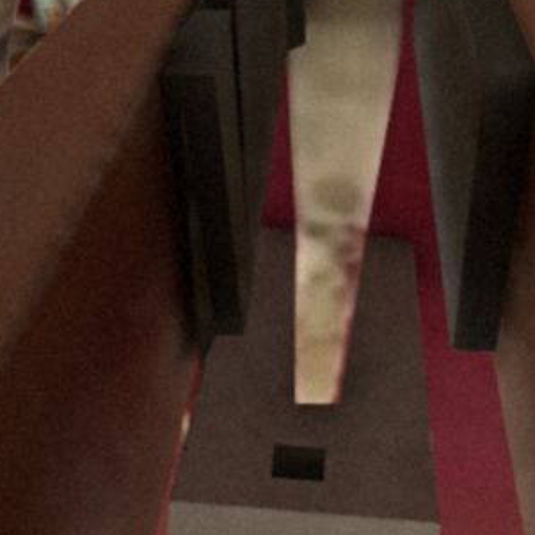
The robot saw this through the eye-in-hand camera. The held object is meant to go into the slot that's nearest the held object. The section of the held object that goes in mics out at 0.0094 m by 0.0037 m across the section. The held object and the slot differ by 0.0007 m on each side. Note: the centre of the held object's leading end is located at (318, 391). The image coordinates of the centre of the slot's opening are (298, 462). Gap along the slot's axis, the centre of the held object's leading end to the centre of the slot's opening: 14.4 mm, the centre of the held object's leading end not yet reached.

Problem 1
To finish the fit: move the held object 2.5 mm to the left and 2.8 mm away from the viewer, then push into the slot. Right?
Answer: No. That move goes the wrong way. Tilt the held object's back end 8° away from the viewer, pivoting on its leading end. Move the held object 2.5 mm to the left and 2.8 mm toward the viewer. Then guide it straight in.
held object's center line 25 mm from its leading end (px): (323, 309)
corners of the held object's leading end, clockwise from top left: (296, 378), (340, 380), (340, 404), (294, 402)
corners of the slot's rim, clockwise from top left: (273, 444), (326, 448), (324, 481), (269, 477)
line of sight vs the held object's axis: 25°
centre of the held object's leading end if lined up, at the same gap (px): (303, 407)
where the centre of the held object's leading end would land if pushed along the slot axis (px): (312, 445)
